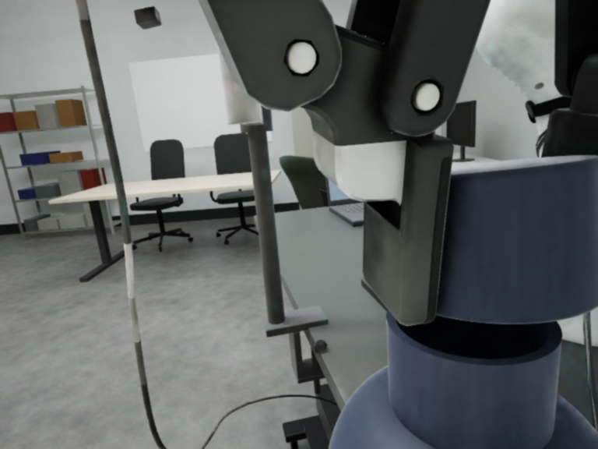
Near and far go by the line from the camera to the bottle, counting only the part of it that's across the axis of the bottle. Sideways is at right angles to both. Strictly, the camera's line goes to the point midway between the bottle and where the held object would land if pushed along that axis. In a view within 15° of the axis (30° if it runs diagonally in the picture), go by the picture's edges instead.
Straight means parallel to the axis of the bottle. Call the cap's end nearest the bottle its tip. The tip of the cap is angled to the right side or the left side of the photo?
It is angled to the right side.

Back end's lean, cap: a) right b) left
b

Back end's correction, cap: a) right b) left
a

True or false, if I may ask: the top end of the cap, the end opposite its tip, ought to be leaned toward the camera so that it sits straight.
True

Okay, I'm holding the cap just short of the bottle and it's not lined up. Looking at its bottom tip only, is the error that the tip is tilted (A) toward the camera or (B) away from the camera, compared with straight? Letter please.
A

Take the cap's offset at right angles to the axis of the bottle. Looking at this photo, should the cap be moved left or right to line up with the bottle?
It should be moved left.

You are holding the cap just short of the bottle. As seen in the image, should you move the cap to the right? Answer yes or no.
No

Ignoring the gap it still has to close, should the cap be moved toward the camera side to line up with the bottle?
Yes

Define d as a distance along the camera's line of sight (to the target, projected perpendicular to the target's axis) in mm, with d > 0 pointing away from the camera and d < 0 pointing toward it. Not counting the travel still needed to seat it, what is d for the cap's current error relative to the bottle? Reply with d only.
5

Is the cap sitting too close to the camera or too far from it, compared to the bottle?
Too far
